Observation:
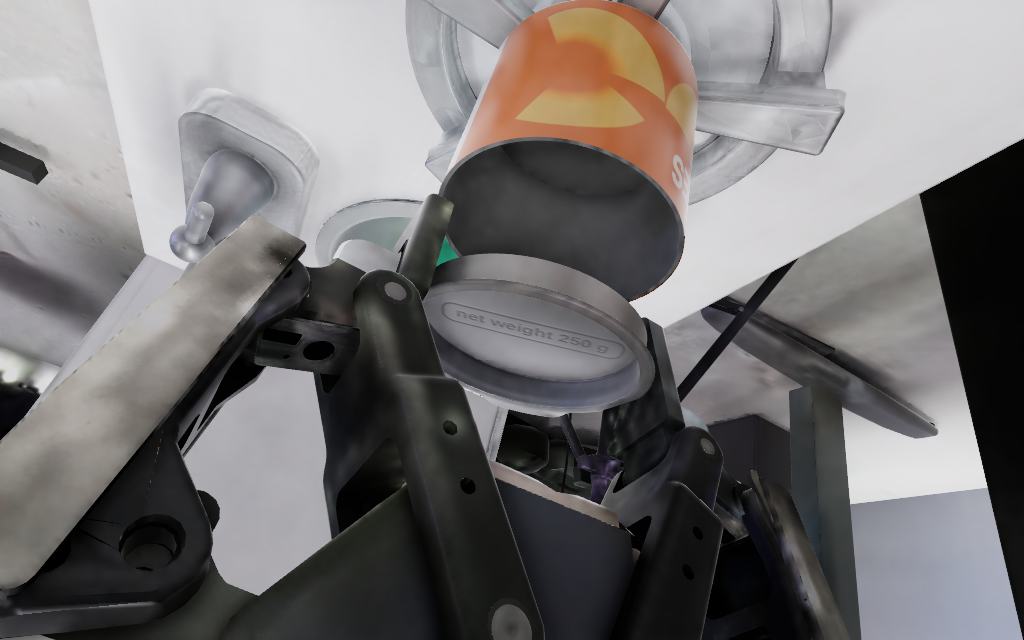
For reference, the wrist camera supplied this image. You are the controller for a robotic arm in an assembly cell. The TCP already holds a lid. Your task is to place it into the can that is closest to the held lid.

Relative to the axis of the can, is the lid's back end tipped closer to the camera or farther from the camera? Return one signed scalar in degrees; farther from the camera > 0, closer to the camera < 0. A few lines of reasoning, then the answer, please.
If it were straight, the lid would be seen about 60° from end-on
It's seen about 61° from end-on
Its back end leans 61 - 60 = 1° farther from the camera, so its leading end points closer to the camera
Answer: 1
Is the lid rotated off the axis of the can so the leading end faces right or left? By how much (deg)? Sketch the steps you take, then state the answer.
Leading end at [529, 326]
10 mm back along its center line: [520, 360]
If it were straight, that would be at [520, 359]
The difference has a component of 0.2 px right
At about 3.95 px/mm, that's 0.2 / 3.95 = 0.1 mm
Its back end leans asin(0.1 / 10) = 1° that way, so its leading end points left
Answer: 1 deg left
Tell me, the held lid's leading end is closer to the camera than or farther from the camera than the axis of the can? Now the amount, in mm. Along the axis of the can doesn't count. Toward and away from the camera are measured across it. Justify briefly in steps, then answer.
Leading end at [529, 326], can at [555, 237]
Gap along the axis ≈ 20.8 mm
Pushed straight in, it lands at [545, 264]
Its miss has a component of 29.4 px farther from the camera
Scale that way ≈ 2.3 px/mm
Offset = 29.4 / 2.3 = 12.8 mm
Answer: 12.8 mm farther
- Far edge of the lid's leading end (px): [517, 372]
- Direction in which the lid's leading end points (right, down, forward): [0.23, -0.84, 0.49]
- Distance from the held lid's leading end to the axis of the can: 12.8 mm
